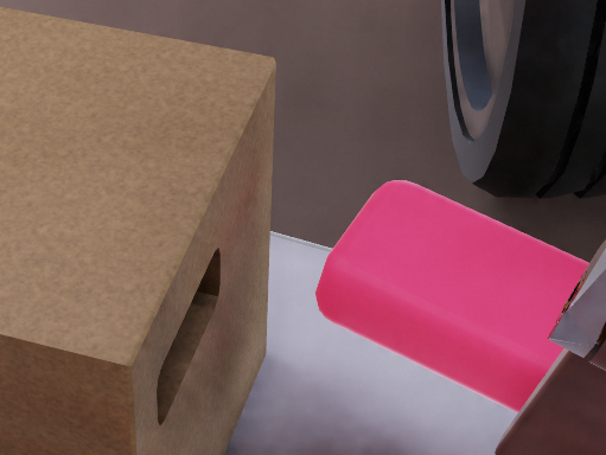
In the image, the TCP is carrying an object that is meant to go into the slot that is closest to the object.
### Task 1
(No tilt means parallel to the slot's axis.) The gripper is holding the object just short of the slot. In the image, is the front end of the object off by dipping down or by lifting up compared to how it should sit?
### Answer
up
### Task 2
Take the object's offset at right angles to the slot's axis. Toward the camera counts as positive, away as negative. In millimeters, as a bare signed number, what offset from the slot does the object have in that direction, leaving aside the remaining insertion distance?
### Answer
-15
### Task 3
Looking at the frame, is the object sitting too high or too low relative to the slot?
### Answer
Too high
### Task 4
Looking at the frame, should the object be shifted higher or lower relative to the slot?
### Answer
Lower
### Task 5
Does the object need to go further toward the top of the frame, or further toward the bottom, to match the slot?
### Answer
Further toward the bottom
